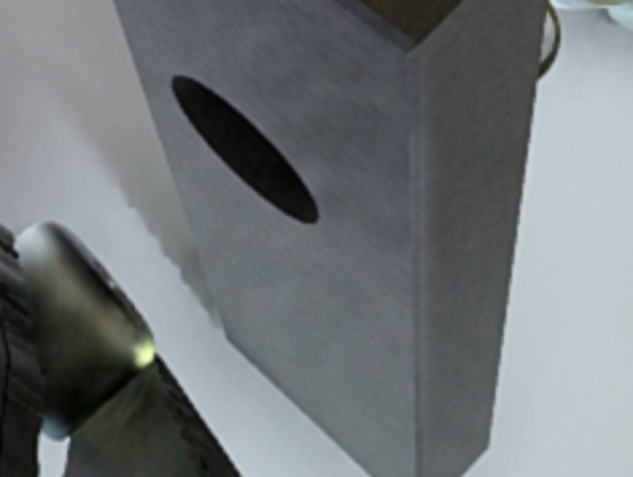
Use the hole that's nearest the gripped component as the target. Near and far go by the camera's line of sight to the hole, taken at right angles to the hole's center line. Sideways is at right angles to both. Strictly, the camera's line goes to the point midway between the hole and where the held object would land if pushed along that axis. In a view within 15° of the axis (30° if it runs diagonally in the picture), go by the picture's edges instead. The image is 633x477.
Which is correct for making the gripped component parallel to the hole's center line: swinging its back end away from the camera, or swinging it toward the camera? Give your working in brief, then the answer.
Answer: If it were straight, the gripped component would be seen about 83° from end-on
It's seen about 94° from end-on
Its back end leans 94 - 83 = 11° away from the camera, so its leading end points toward the camera
Answer: toward

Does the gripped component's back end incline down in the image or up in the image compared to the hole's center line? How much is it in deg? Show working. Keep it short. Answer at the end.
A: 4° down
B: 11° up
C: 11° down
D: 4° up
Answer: Leading end at [108, 278]
10 mm back along its center line: [16, 356]
If it were straight, that would be at [21, 363]
The difference has a component of 8.8 px up in the image
At about 12.56 px/mm, that's 8.8 / 12.56 = 0.7 mm
Its back end leans asin(0.7 / 10) = 4° that way, so its leading end points down in the image
Answer: D

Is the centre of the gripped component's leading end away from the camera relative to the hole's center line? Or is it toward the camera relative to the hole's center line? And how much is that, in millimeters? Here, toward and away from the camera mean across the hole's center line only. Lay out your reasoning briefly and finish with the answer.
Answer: Leading end at [108, 278], hole at [242, 149]
Gap along the axis ≈ 16.5 mm
Pushed straight in, it lands at [248, 142]
Its miss has a component of 8.7 px toward the camera
Scale that way ≈ 2.83 px/mm
Offset = 8.7 / 2.83 = 3.1 mm
Answer: toward, 3.1 mm
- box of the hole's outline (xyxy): [171, 74, 318, 223]
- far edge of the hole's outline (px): [226, 165]
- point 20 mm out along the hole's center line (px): [77, 310]
